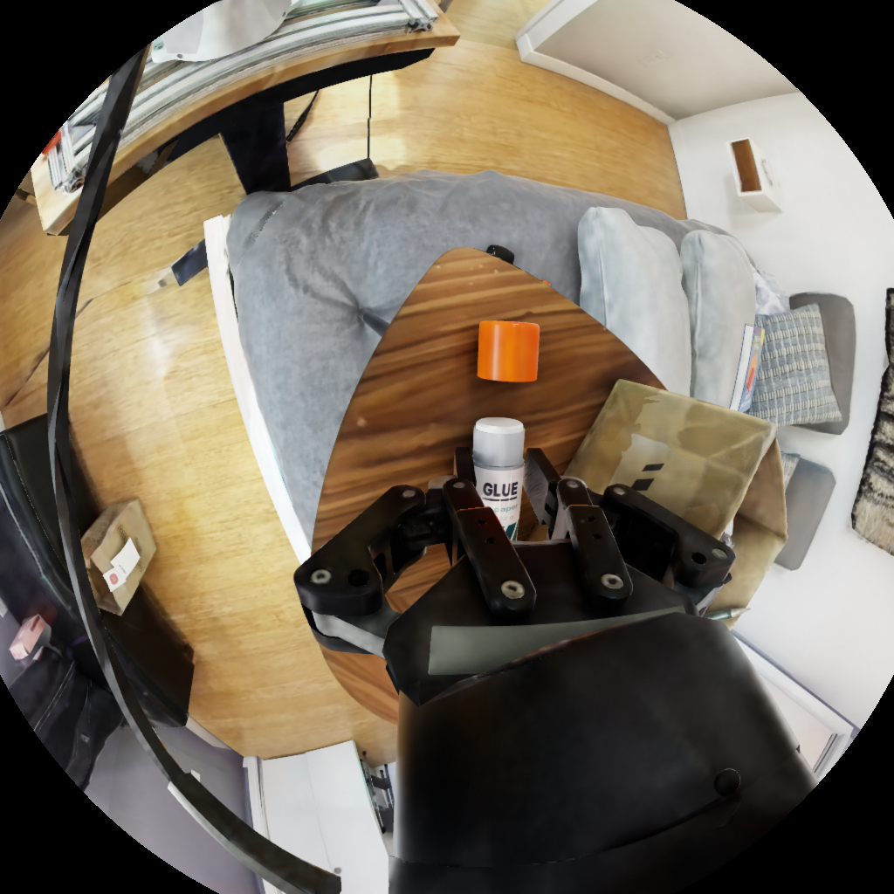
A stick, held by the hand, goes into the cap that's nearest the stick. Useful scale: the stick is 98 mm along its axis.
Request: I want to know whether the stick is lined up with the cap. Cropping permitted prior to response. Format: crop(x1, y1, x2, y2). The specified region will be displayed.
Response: crop(360, 330, 590, 560)
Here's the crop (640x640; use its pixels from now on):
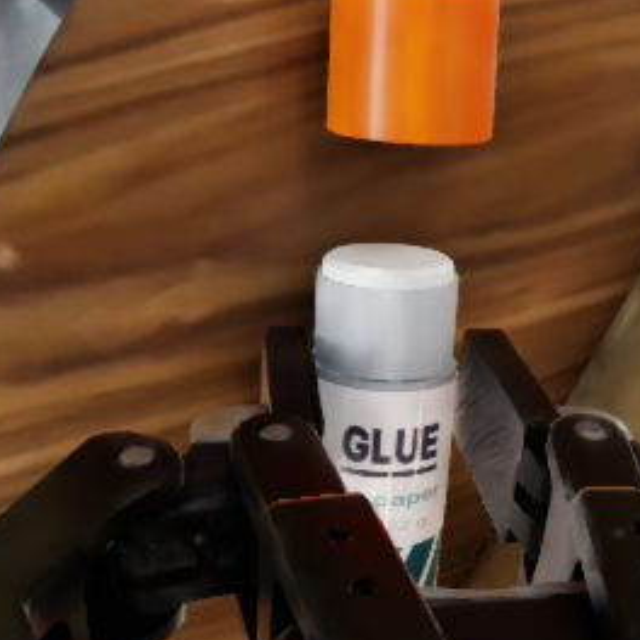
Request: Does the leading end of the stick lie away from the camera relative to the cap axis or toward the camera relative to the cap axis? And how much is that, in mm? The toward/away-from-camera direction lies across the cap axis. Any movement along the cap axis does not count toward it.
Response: Can't tell exactly from this view: somewhere between 2.0 mm toward and 11.0 mm away. I'd look again from closer, or from another side.
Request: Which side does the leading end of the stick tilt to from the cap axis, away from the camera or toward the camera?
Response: Away
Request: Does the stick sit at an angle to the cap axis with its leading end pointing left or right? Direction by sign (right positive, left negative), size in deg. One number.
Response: -1
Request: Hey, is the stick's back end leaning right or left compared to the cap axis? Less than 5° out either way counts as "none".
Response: none
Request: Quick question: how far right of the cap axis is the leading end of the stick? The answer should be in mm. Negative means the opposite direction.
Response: -2.4
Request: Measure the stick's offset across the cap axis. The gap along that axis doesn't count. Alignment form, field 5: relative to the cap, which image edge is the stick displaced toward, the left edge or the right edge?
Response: Left edge
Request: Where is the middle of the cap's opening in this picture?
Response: (409, 132)
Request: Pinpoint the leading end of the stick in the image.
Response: (388, 254)
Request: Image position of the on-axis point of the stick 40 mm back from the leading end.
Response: (376, 469)
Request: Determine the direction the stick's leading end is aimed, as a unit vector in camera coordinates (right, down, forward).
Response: [0.01, -0.96, -0.29]
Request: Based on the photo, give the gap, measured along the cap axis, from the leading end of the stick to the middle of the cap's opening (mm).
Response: 21.2 mm
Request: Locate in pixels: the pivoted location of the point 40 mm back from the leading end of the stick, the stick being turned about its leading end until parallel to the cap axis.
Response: (374, 465)
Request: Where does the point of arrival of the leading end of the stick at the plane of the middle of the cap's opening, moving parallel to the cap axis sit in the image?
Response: (395, 130)
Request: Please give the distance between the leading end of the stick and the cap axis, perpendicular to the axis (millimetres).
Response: 2.5 mm
